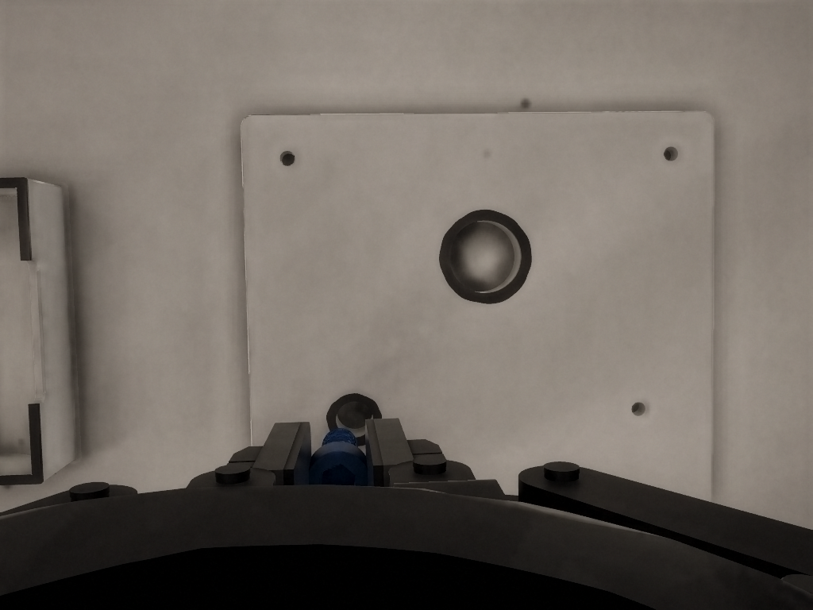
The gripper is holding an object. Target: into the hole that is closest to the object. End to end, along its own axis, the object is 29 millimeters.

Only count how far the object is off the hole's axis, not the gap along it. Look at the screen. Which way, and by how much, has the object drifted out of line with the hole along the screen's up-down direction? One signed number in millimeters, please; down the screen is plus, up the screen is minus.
+5 mm

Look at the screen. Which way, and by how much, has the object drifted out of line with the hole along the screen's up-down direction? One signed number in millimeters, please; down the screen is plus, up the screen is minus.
+5 mm

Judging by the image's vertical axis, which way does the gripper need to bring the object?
Up

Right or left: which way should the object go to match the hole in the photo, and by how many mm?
Right, 3 mm

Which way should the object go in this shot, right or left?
It should go right.
